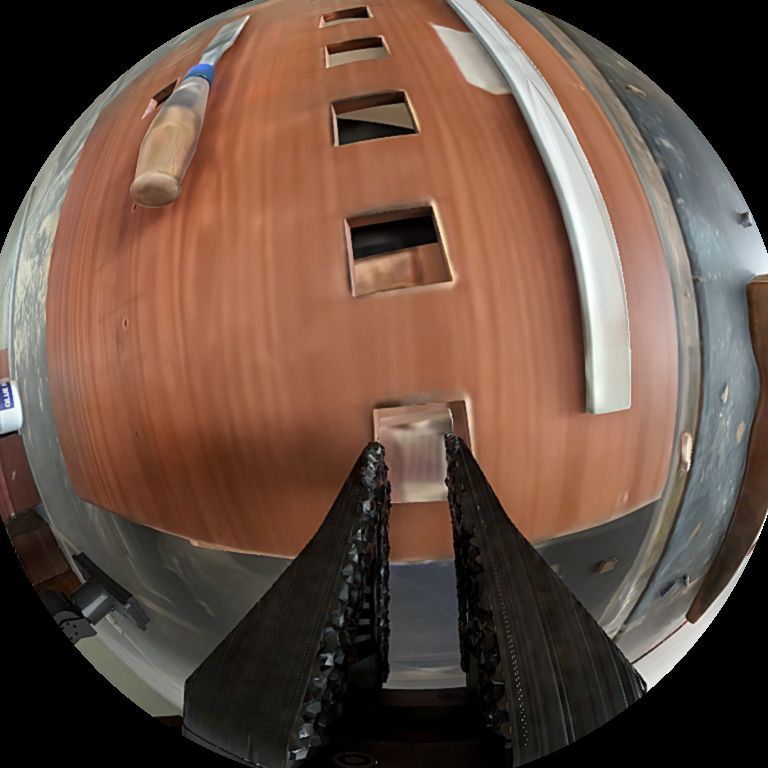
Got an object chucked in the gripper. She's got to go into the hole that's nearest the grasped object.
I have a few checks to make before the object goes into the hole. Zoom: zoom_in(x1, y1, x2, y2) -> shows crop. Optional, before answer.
zoom_in(330, 350, 560, 580)
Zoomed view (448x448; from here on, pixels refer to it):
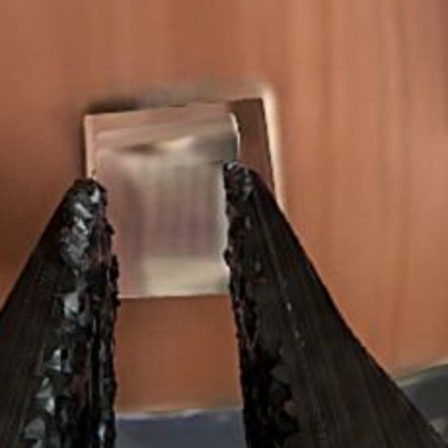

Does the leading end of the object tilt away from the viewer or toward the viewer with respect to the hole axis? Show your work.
If it were straight, the object would be seen about 22° from end-on
It's seen about 40° from end-on
Its tail end leans 40 - 22 = 18° away from the viewer, so its leading end points toward the viewer
Answer: toward

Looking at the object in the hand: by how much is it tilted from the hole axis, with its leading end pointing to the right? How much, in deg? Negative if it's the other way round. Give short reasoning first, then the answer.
Leading end at (168, 203)
10 mm back along its center line: (168, 245)
If it were straight, that would be at (169, 228)
The difference has a component of 1.8 px to the left
At about 6.71 px/mm, that's 1.8 / 6.71 = 0.3 mm
Its tail end leans asin(0.3 / 10) = 2° that way, so its leading end points to the right
Answer: 2

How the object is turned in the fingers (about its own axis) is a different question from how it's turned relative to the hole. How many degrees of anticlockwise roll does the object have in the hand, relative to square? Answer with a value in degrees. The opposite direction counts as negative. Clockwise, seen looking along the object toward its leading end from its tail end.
-1

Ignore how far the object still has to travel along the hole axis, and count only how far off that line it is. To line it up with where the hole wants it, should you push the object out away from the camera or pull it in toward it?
Push out

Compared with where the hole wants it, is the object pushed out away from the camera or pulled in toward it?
Pulled in

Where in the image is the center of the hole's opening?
(179, 185)

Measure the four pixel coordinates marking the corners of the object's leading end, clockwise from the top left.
(86, 122), (234, 110), (235, 267), (114, 275)

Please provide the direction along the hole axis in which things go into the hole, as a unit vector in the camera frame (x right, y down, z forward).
[0.10, -0.13, 0.99]

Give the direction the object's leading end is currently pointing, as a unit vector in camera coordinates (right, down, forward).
[0.09, -0.42, 0.90]

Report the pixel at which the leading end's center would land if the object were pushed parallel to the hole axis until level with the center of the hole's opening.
(167, 180)

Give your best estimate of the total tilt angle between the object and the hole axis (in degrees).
18°
